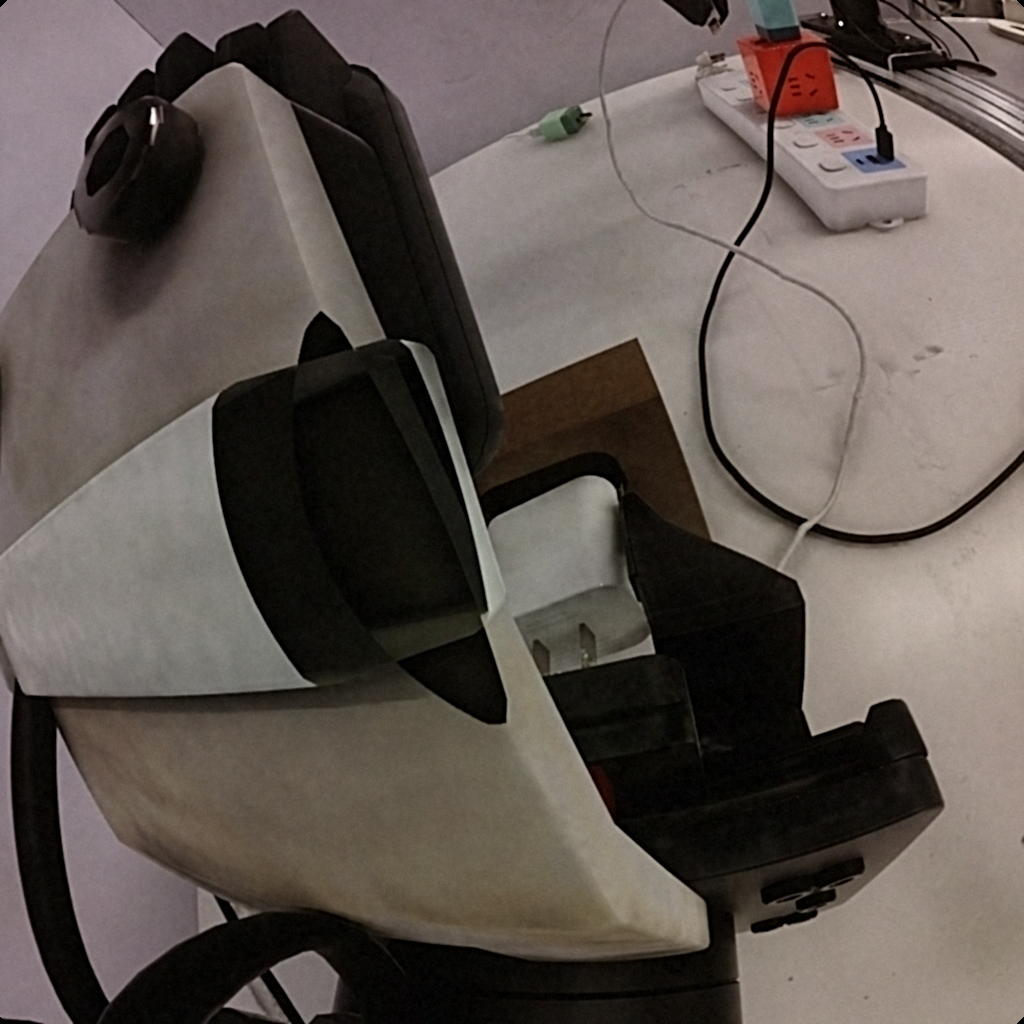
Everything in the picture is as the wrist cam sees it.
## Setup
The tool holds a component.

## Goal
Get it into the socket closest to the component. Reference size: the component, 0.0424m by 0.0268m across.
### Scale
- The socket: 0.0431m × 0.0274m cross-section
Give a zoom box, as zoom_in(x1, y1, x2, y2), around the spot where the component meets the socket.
zoom_in(380, 340, 760, 720)
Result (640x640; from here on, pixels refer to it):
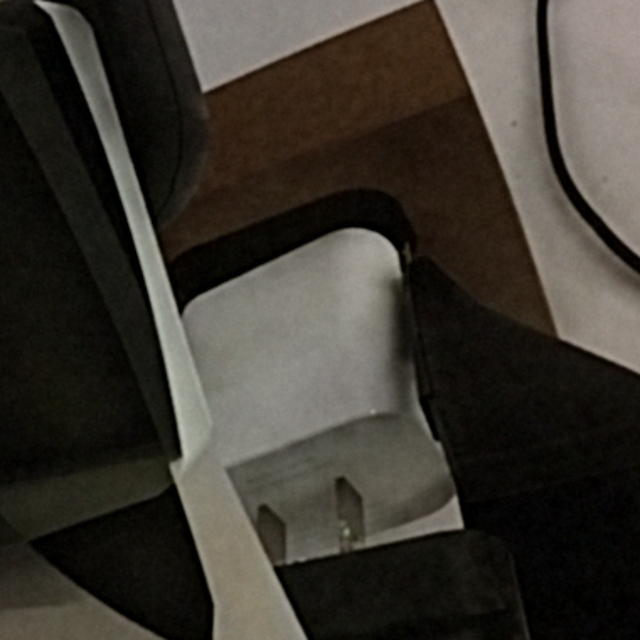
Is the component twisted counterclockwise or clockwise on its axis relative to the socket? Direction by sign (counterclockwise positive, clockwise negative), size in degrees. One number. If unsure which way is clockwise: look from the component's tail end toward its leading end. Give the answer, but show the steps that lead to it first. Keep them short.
Across its leading end, its midline runs from (202, 358) to (406, 267)
Matched to the socket, that would run from (198, 353) to (409, 272)
So it's rolled about 4° counterclockwise
Answer: 4
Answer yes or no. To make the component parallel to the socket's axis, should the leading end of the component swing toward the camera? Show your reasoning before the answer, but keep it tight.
If it were straight, the component would be seen about 60° from end-on
It's seen about 41° from end-on
Its tail end leans 60 - 41 = 19° toward the camera, so its leading end points away from the camera
Answer: Yes
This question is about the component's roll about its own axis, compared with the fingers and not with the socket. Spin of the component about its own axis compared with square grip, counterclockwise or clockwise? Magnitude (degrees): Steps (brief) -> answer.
Across its leading end, its midline runs from (202, 358) to (406, 267)
Square in the fingers, that would run from (192, 344) to (413, 283)
So it's rolled about 11° counterclockwise
Answer: Counterclockwise, 11°
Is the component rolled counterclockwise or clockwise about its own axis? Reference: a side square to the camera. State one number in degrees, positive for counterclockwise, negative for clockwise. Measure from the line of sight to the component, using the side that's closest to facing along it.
27
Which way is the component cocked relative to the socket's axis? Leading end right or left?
Right
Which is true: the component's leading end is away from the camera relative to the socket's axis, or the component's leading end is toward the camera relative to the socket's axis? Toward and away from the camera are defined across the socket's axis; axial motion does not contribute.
Away
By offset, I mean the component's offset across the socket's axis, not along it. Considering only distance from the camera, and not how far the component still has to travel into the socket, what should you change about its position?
Move it closer to the camera
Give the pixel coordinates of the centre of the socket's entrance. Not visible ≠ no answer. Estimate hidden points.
(294, 260)
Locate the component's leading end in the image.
(300, 314)
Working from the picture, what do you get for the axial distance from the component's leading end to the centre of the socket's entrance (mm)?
6.5 mm
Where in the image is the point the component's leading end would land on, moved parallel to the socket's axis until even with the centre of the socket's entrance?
(295, 285)
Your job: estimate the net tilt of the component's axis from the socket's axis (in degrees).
19°
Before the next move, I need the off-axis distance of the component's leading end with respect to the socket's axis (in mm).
8.1 mm
